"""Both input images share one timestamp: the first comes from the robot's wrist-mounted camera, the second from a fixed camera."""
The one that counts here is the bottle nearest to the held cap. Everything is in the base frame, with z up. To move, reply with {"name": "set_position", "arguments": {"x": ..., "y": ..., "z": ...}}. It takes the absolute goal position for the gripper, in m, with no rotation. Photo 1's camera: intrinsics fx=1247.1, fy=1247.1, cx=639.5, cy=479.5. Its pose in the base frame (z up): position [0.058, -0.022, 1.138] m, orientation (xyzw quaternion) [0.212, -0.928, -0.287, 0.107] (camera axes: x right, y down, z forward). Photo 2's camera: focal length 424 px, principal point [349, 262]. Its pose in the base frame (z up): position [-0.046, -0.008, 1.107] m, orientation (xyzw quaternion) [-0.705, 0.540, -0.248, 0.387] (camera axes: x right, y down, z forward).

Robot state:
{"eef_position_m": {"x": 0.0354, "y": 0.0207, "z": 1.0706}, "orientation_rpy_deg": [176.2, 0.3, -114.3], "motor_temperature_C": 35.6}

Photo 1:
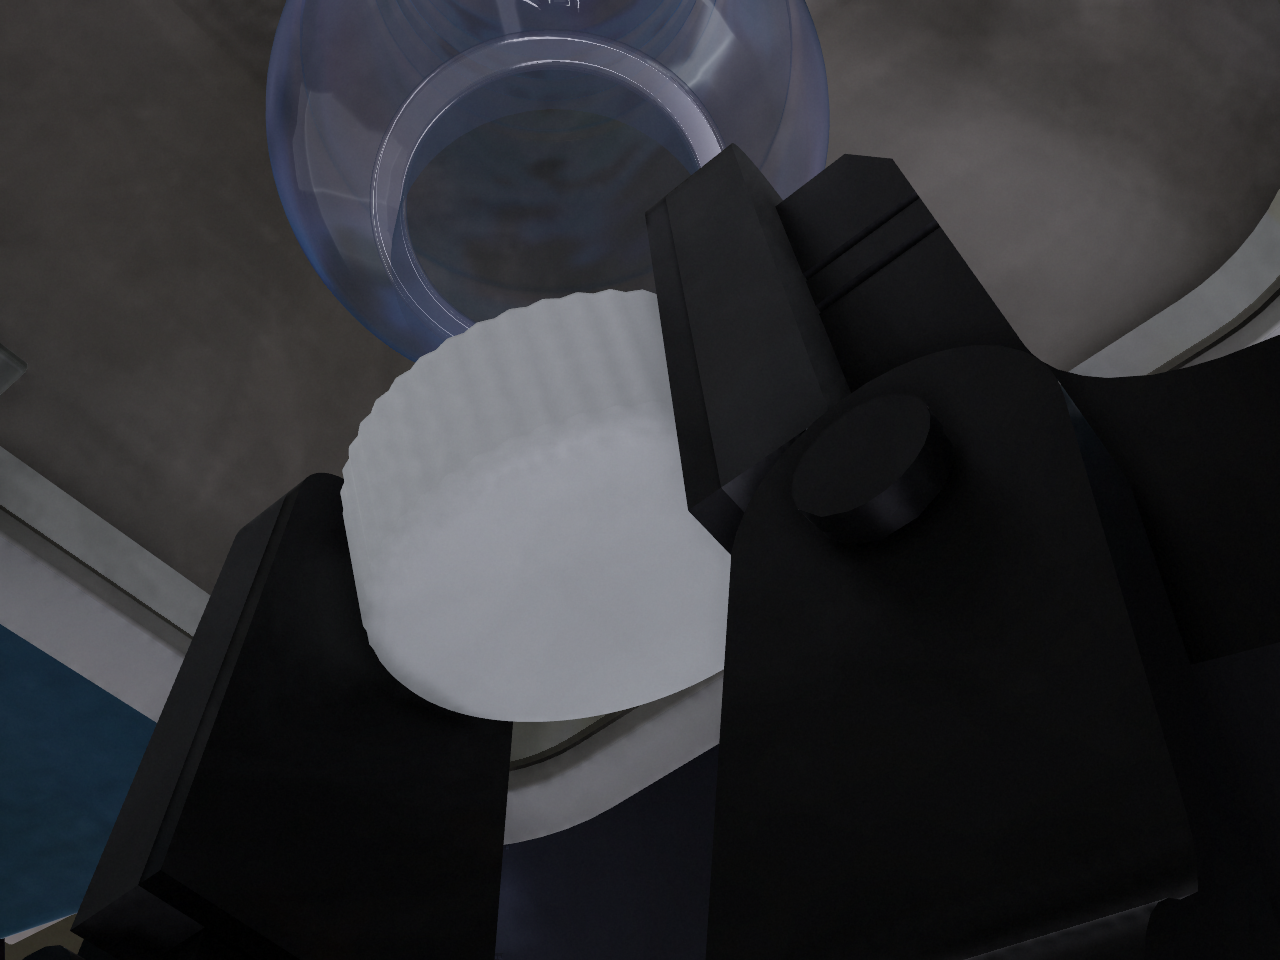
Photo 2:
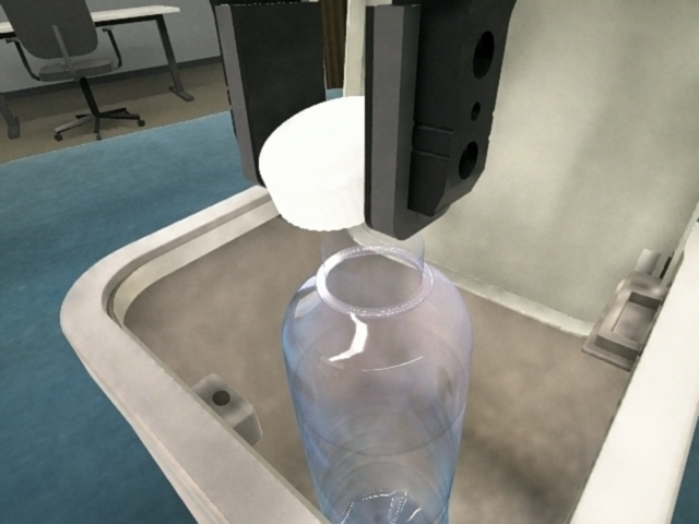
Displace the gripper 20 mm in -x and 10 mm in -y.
{"name": "set_position", "arguments": {"x": 0.0154, "y": 0.0107, "z": 1.0706}}
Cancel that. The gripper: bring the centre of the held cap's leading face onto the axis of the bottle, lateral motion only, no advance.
{"name": "set_position", "arguments": {"x": 0.0386, "y": 0.0156, "z": 1.0706}}
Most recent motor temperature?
35.6 C
